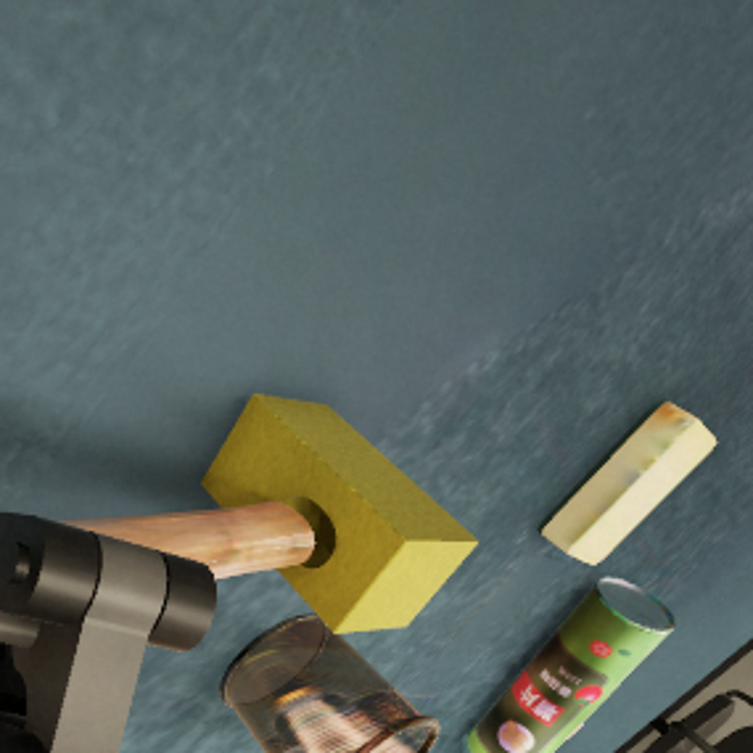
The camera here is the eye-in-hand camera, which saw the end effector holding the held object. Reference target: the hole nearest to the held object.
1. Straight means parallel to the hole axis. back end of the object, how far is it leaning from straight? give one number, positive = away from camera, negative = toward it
-14.1°
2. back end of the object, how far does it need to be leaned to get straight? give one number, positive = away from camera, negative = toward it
+14.1°
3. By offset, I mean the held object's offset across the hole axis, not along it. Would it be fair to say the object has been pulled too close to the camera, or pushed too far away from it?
pushed
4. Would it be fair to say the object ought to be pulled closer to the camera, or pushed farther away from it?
pulled
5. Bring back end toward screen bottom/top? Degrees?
Toward screen top, 4.3°
